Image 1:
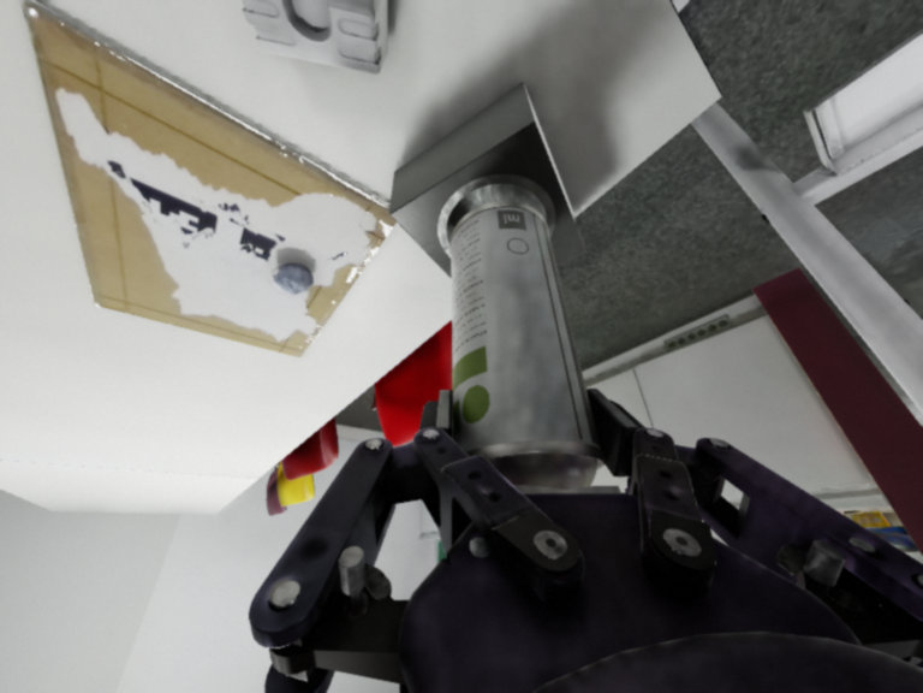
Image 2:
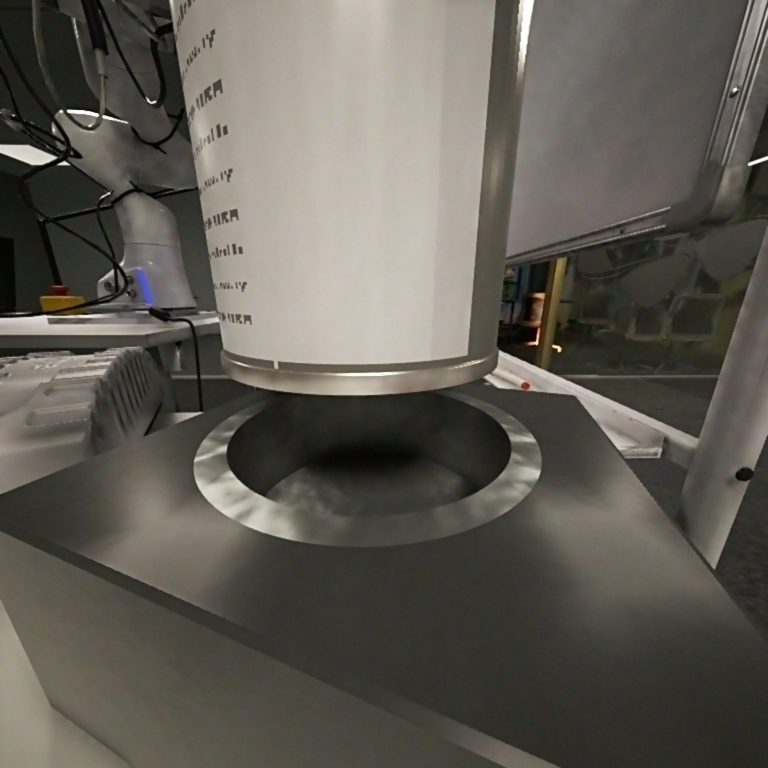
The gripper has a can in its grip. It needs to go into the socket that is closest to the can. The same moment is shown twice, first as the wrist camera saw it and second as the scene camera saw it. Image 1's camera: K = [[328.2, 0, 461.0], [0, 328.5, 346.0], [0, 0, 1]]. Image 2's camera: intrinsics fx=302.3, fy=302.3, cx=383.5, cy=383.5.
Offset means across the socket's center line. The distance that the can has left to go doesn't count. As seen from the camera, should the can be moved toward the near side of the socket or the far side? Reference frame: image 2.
near

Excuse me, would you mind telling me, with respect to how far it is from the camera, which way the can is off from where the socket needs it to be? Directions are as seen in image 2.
Too far from the camera

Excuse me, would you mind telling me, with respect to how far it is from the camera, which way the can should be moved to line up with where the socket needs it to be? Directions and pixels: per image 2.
Nearer the camera

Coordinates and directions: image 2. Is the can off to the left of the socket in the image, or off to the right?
It's off to the left.

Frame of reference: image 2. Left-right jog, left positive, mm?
-1.8 mm

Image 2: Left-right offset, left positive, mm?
1.8 mm
